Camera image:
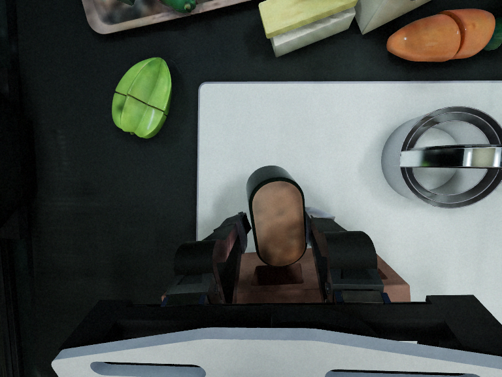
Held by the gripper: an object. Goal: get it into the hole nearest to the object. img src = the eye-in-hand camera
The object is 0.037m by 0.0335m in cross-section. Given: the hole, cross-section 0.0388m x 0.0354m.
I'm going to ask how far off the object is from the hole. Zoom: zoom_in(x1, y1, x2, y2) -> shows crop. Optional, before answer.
zoom_in(220, 140, 390, 310)
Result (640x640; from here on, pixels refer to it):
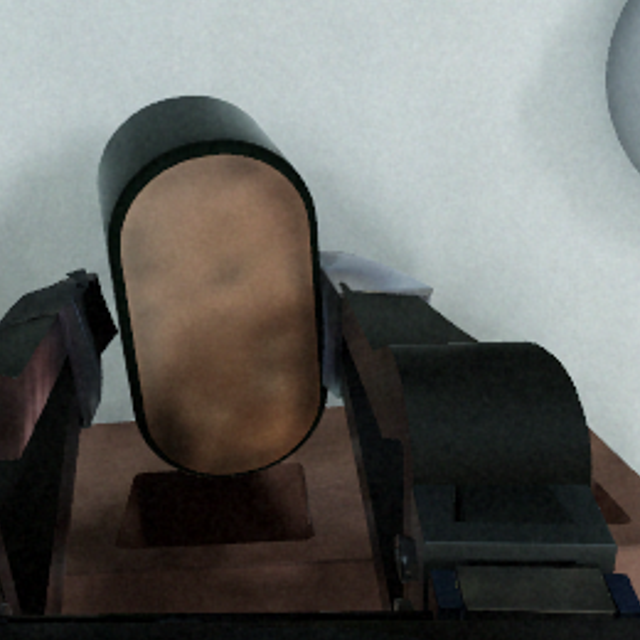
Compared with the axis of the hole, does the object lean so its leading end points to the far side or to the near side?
Far side
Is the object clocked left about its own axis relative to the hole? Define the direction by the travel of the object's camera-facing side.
No
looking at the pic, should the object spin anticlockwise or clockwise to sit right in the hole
clockwise
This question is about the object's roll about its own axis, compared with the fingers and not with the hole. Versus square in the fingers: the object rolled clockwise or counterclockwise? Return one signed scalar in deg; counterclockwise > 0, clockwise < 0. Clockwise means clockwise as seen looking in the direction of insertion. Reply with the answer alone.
+11
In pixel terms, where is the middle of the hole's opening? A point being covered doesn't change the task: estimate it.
(215, 502)
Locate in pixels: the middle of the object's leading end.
(224, 428)
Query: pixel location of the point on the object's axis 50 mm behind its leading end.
(199, 210)
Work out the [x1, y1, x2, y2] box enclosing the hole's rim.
[113, 462, 315, 549]
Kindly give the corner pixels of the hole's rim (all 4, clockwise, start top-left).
(135, 473), (302, 462), (315, 539), (113, 549)
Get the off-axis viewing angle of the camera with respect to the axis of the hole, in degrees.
65°
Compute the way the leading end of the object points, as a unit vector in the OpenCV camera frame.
[0.14, 0.93, 0.35]
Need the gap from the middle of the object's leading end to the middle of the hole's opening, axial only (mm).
16.0 mm
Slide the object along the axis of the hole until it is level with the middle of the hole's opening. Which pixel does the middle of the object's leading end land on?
(233, 501)
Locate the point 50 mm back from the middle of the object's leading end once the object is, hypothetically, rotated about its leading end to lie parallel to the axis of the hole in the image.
(196, 193)
